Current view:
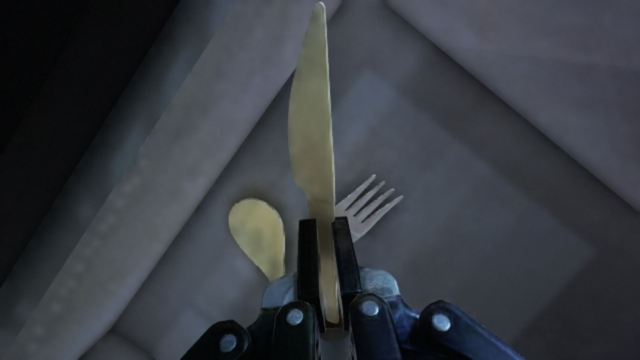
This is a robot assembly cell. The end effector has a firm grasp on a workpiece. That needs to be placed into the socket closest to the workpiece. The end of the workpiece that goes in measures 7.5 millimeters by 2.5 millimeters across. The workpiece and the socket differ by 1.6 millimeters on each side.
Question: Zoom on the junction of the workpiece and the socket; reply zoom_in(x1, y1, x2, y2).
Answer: zoom_in(280, 260, 380, 360)
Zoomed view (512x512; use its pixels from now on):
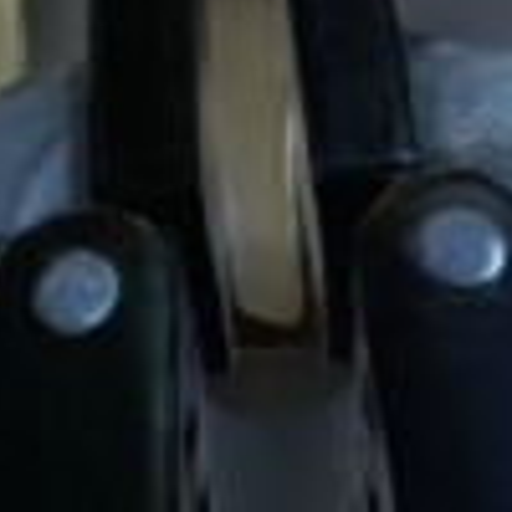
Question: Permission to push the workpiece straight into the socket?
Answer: No. Roll the workpiece 19 deg counterclockwise, as seen from its tail end. Then slide it straight in.
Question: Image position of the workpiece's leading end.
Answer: (269, 310)
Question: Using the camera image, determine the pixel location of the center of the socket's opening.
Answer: (268, 321)
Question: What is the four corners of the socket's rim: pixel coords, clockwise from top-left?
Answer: (217, 297), (317, 295), (320, 346), (218, 349)
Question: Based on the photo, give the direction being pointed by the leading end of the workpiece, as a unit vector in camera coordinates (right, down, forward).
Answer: [0.07, 0.81, 0.59]
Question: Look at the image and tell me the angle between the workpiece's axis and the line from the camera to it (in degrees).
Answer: 30 deg
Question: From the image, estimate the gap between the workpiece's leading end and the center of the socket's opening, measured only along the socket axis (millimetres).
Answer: 2 mm
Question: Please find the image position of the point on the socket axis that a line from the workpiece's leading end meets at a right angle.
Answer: (268, 310)
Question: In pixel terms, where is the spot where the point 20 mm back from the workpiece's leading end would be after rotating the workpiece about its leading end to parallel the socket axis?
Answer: (262, 195)
